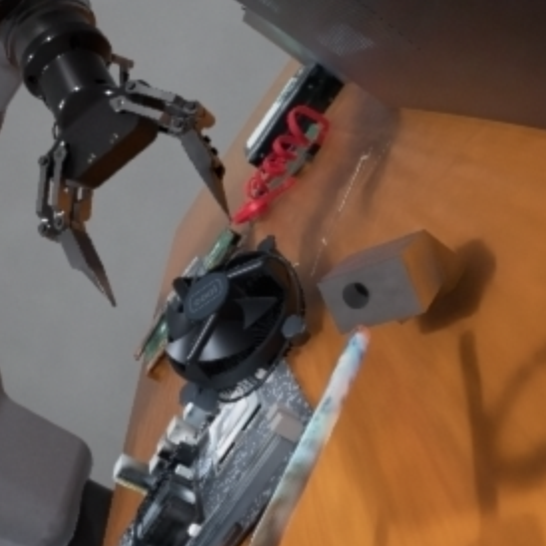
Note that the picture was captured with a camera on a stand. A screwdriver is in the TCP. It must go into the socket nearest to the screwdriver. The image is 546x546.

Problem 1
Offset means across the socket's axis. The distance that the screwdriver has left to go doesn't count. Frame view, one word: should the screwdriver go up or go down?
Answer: up
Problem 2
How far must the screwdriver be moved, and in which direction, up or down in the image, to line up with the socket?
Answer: 3.5 mm up
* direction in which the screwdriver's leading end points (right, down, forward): [0.32, -0.60, 0.73]
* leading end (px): [361, 331]
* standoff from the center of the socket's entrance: 18.6 mm
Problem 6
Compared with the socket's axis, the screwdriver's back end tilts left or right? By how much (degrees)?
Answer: right, 9.6°
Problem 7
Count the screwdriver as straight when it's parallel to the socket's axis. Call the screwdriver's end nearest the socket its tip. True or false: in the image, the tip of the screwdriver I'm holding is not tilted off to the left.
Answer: False
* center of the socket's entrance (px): [355, 295]
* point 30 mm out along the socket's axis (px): [323, 330]
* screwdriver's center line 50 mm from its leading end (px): [326, 440]
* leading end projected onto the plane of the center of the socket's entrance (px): [378, 310]
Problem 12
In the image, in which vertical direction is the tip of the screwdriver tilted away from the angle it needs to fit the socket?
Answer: Up
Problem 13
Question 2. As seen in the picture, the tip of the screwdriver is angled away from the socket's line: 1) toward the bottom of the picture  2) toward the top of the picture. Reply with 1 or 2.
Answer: 2
